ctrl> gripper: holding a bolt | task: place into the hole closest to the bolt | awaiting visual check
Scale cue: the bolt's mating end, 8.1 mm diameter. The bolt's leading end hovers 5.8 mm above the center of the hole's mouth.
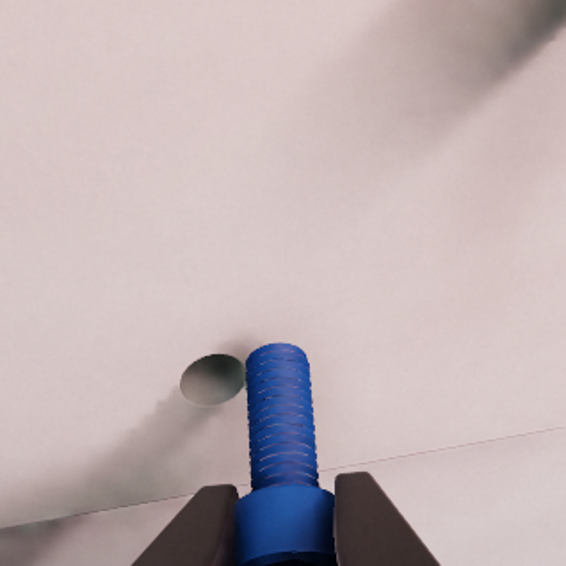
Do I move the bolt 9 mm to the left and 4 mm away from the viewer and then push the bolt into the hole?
Not yet. Tilt the bolt's tail end 16° to the right and 11° toward the viewer, pivoting on its leading end. Then make that move, and slide it straight in.
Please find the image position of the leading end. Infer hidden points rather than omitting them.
(277, 362)
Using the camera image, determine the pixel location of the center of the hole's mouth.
(213, 381)
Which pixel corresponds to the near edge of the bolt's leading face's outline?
(269, 343)
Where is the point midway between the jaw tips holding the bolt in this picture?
(296, 497)
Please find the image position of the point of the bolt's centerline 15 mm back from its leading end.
(284, 466)
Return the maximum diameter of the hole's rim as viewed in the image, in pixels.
66
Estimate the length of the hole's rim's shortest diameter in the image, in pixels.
49
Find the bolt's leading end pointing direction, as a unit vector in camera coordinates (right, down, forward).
[-0.06, -0.90, 0.43]
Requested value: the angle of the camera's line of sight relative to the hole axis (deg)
43
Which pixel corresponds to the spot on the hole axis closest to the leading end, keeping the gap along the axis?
(223, 410)
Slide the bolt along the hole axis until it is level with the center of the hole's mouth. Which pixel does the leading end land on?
(265, 333)
